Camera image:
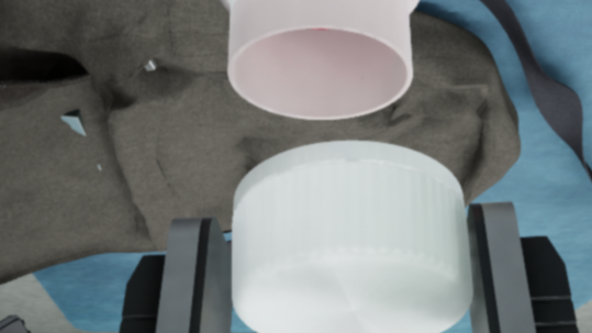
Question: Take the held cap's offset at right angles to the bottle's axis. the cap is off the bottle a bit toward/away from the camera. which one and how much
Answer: away, 4 mm
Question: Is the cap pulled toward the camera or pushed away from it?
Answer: pushed
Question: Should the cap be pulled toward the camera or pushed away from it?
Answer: pulled
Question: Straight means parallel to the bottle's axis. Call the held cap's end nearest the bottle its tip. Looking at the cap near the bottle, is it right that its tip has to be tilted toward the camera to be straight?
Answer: Yes
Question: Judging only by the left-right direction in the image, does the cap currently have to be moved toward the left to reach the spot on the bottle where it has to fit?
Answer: Yes
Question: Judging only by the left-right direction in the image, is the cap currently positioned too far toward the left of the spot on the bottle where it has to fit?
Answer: No
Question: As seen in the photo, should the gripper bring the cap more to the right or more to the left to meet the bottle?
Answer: It should bring it more to the left.
